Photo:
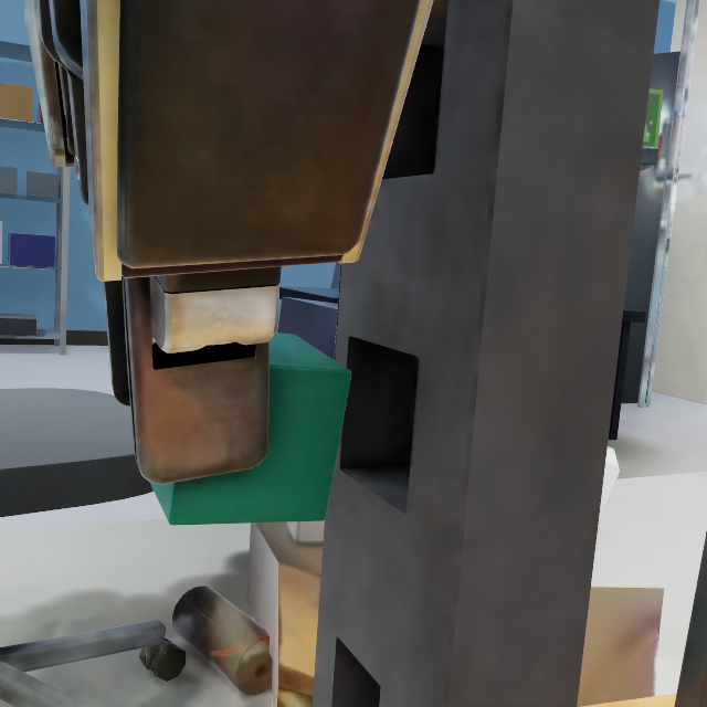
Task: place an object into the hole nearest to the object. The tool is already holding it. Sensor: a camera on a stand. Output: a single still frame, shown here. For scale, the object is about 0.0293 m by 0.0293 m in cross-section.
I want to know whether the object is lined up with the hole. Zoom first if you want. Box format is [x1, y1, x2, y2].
[180, 210, 510, 540]
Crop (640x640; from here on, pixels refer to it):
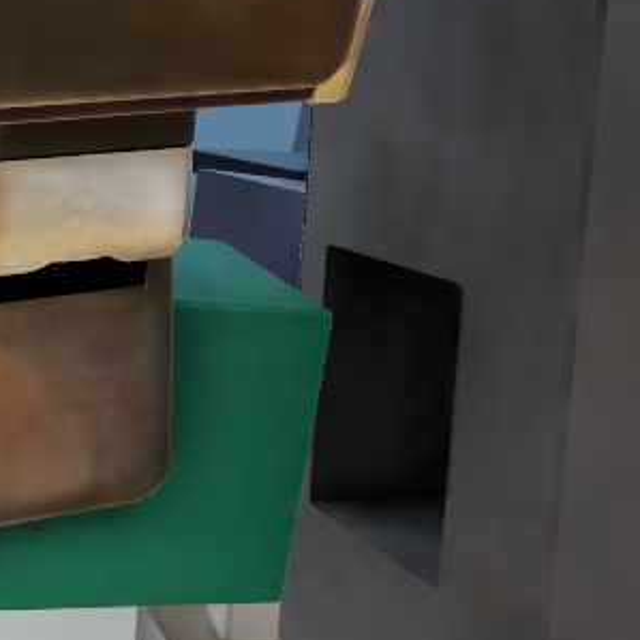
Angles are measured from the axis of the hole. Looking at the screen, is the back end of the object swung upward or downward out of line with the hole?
upward
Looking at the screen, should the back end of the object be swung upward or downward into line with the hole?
downward
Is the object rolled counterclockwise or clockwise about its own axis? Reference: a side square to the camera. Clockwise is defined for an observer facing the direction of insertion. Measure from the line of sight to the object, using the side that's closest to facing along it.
Clockwise
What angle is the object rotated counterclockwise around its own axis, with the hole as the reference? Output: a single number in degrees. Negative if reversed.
-5.7
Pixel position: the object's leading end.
(251, 410)
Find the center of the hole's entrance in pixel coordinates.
(378, 404)
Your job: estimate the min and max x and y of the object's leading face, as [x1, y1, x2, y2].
[183, 240, 336, 605]
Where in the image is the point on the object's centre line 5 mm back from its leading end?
(206, 409)
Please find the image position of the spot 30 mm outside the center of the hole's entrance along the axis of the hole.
(108, 415)
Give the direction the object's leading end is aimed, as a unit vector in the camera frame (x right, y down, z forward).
[0.89, 0.07, 0.45]
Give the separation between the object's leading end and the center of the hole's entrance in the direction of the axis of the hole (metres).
0.0148
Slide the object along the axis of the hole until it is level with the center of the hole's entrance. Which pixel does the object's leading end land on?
(379, 405)
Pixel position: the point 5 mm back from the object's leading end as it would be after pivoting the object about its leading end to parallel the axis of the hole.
(206, 412)
